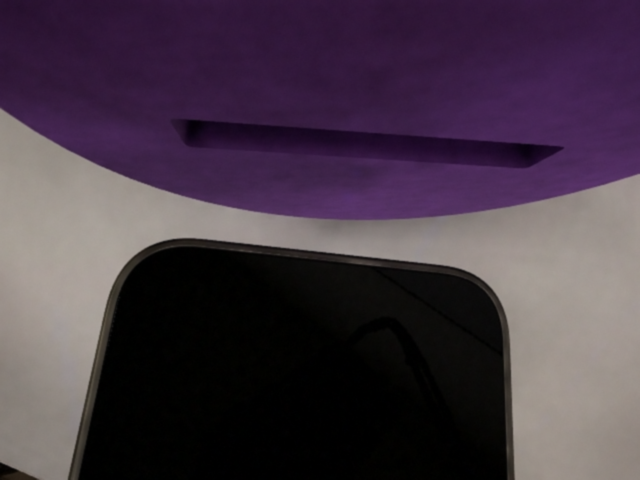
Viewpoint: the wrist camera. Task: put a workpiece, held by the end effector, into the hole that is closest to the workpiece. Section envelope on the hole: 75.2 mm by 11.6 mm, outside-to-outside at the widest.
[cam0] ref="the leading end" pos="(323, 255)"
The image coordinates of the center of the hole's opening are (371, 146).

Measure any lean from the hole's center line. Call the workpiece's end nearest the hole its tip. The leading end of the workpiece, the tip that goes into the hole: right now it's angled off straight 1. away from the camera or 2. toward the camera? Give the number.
1

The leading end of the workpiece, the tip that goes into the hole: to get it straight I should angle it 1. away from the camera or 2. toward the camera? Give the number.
2

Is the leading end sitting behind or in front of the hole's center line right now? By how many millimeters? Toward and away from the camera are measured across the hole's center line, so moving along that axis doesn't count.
behind, 2 mm

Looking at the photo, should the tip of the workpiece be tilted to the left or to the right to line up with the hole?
To the left.

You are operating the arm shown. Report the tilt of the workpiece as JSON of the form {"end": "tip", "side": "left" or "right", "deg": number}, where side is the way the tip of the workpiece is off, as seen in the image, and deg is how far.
{"end": "tip", "side": "right", "deg": 3.3}

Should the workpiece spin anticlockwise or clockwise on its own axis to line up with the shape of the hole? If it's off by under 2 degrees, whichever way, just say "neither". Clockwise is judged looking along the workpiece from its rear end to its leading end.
neither

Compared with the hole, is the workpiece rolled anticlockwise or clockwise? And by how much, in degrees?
clockwise, 1.5 degrees

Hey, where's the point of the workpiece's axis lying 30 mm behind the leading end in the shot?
(309, 419)

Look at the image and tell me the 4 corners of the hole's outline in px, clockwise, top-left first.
(167, 118), (567, 146), (526, 168), (186, 146)

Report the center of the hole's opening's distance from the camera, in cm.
7.3 cm

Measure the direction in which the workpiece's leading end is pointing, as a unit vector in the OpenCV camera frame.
[0.09, -0.97, 0.22]

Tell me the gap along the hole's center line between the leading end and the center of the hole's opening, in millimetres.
22 mm

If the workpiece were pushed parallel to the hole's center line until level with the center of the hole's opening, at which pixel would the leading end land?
(326, 152)

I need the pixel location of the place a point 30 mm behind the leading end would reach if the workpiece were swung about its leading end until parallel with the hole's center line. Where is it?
(320, 417)
